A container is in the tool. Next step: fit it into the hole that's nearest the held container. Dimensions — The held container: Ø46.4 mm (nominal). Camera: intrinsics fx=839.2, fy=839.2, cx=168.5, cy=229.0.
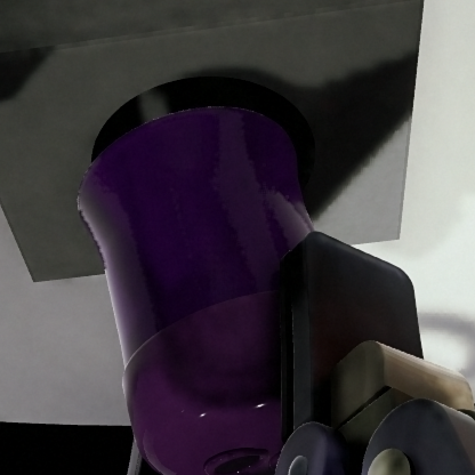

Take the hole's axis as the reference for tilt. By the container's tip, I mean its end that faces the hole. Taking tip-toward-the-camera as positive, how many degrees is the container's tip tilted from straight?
9 degrees
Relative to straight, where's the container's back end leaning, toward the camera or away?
It's leaning away from the camera.
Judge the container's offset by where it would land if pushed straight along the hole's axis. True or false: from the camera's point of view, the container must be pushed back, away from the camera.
True
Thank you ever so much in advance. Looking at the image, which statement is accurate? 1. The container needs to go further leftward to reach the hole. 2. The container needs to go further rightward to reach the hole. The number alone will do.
2
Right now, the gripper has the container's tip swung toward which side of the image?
Left
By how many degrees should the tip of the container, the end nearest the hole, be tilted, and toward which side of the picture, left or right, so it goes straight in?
11° to the right
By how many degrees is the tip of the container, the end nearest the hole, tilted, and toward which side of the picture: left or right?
11° to the left
